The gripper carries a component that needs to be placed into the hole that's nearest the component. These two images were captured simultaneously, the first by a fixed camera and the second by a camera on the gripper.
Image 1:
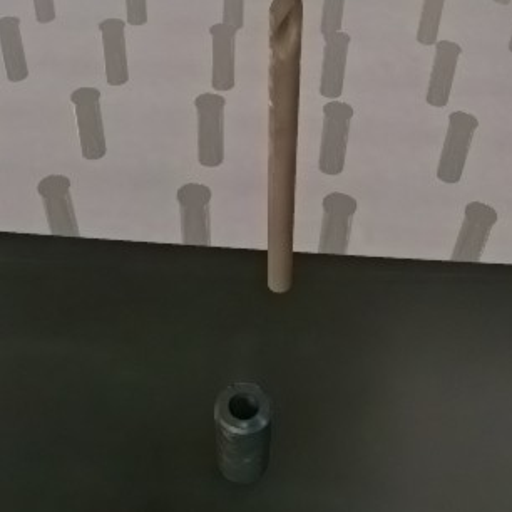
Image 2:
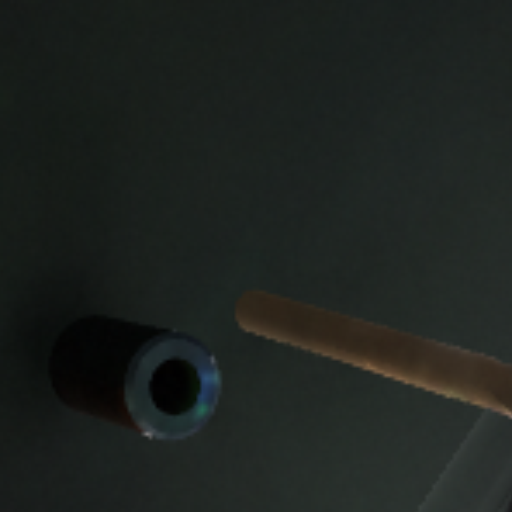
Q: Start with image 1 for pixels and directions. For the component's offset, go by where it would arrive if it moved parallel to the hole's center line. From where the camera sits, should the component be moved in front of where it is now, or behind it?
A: in front

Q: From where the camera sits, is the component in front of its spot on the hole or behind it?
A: behind

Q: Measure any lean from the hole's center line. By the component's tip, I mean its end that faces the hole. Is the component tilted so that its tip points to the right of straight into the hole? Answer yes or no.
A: yes

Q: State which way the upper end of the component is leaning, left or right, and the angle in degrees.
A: Left, 2 degrees

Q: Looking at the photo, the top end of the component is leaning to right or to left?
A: left

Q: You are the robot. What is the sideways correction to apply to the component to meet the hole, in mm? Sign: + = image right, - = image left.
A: -3.1 mm

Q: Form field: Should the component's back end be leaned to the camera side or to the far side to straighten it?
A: The back end should be leaned 2° to the far side.

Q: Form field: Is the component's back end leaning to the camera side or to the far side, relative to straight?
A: The back end leans 2° to the camera side.

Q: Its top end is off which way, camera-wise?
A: Toward the camera.
